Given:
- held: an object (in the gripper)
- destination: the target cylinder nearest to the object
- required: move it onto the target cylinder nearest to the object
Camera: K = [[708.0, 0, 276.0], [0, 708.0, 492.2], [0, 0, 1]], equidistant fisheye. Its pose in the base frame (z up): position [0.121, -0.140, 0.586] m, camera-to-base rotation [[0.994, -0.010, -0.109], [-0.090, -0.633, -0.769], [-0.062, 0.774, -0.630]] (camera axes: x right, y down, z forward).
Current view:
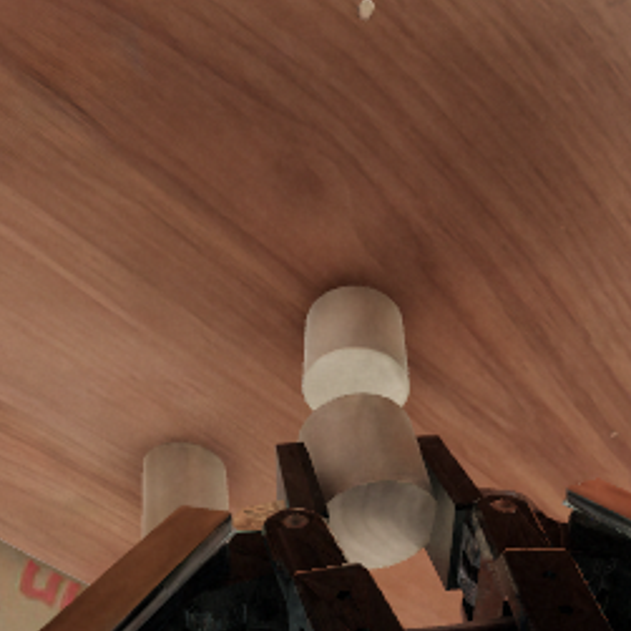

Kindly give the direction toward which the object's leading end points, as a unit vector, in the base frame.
[-0.16, -0.10, -0.98]
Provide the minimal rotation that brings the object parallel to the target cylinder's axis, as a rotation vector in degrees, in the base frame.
[6, -9, 0]
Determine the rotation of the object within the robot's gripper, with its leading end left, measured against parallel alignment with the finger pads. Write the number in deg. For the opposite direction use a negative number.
0
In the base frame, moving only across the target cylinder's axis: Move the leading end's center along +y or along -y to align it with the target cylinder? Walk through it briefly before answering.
Move right ≈ 0.5 mm, along [1.00, 0.01, 0.00]
Move farther from the camera ≈ 1.9 mm, along [0.01, -1.00, 0.00]
y: 0.5 × 0.01 + 1.9 × -1.0 = -1.9 mm
Answer: -y
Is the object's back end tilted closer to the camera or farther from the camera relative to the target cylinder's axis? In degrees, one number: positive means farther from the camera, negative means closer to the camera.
-6
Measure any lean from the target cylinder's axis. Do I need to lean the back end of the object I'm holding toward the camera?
No.
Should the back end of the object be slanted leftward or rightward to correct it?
It should be slanted leftward.
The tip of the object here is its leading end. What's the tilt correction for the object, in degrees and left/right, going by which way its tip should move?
9° right
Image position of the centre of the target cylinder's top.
[356, 389]
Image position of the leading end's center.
[355, 438]
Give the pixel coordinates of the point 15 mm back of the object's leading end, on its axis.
[366, 480]
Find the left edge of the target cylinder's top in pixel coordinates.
[302, 391]
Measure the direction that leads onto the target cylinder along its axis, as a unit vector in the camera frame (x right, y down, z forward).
[0.06, -0.77, 0.63]
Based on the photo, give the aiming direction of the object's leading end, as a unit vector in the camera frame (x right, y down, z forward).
[-0.09, -0.70, 0.71]
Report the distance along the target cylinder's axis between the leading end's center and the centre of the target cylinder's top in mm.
19.9 mm
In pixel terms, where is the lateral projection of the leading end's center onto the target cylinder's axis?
[357, 443]
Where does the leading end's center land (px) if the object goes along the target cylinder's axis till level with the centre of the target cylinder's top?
[354, 384]
